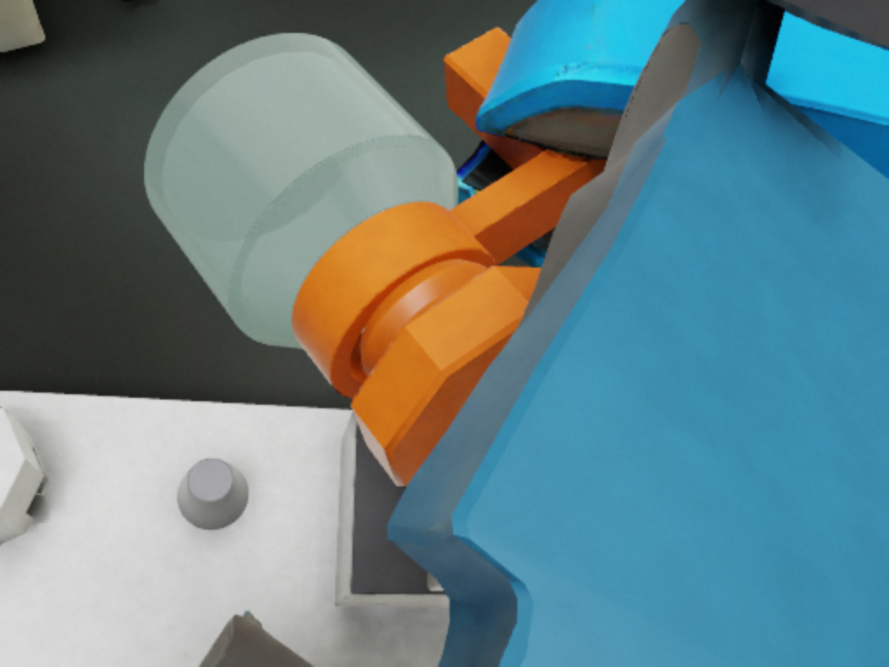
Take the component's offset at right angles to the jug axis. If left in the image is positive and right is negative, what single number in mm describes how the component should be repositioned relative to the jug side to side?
+2.1 mm
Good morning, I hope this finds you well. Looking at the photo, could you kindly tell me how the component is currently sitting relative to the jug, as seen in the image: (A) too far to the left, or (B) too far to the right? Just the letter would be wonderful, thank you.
B
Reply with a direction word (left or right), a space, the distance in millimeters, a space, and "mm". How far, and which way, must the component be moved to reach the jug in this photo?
left 2.1 mm
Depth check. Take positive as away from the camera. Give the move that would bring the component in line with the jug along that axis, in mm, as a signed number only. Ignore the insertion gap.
+4.7
